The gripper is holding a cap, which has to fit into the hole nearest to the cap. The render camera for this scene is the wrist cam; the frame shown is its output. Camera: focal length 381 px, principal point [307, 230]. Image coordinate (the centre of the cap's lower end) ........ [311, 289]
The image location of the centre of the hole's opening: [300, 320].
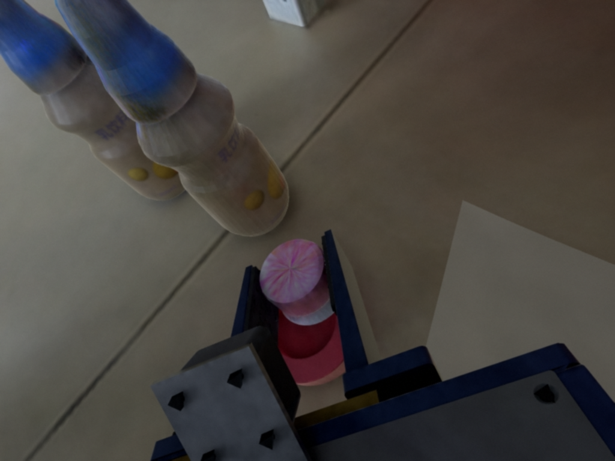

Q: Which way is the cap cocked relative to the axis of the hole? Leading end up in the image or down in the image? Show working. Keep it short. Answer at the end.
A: Leading end at [311, 289]
20 mm back along its center line: [295, 273]
If it were straight, that would be at [298, 278]
The difference has a component of 5.6 px up in the image
At about 1.94 px/mm, that's 5.6 / 1.94 = 2.9 mm
Its back end leans asin(2.9 / 20) = 8° that way, so its leading end points down in the image
Answer: down

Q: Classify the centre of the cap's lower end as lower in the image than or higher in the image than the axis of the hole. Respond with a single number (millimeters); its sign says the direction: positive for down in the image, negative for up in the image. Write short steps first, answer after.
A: Leading end at [311, 289], hole at [300, 320]
Gap along the axis ≈ 17.5 mm
Pushed straight in, it lands at [320, 298]
Its miss has a component of 20.1 px up in the image
Scale that way ≈ 1.74 px/mm
Offset = 20.1 / 1.74 = 11.6 mm
Answer: -11.6

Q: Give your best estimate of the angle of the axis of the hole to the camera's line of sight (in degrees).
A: 23
